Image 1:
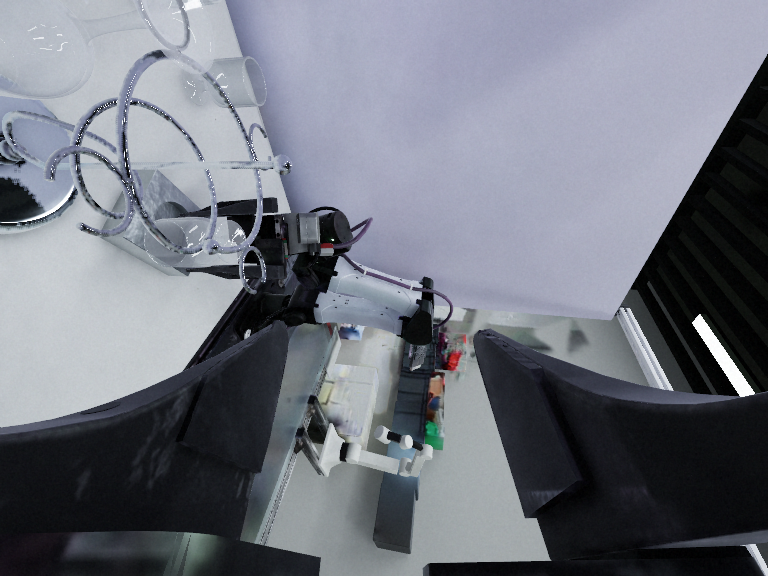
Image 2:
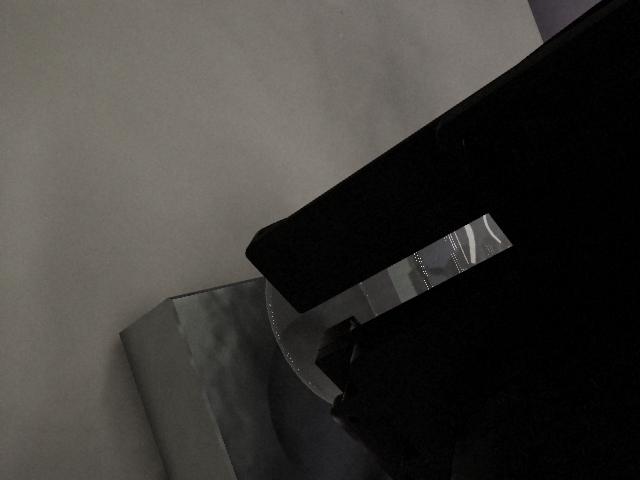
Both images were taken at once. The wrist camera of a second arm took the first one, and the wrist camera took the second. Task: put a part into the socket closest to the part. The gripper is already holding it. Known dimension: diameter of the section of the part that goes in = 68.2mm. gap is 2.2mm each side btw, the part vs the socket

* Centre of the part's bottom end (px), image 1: (167, 243)
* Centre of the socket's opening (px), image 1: (174, 227)
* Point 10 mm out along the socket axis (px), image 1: (180, 227)
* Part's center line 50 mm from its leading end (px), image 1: (194, 242)
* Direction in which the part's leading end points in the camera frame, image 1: [-0.95, -0.02, 0.30]
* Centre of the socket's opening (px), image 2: (345, 401)
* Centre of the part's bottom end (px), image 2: (330, 321)
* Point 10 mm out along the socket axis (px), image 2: (364, 394)
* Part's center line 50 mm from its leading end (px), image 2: (437, 266)
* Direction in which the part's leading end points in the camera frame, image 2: [-0.72, 0.45, 0.53]
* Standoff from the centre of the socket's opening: 5.0 mm
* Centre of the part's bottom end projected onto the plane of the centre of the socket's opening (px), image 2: (322, 325)
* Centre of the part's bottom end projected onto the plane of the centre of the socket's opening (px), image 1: (164, 243)
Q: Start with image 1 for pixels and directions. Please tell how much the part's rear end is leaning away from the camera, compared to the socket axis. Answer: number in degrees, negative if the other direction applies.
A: -7
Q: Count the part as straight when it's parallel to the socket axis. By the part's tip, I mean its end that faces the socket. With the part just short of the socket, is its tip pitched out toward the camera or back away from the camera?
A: Back away from the camera
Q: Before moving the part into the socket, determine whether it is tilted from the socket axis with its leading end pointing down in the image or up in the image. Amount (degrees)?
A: Down, 3 deg
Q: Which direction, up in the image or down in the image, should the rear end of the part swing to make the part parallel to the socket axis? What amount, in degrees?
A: Down, 3 deg
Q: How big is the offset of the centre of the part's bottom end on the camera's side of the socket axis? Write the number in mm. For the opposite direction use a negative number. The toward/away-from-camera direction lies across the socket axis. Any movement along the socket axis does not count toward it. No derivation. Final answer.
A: 18.6
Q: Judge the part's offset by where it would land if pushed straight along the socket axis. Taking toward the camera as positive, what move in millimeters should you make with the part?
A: -18.6 mm
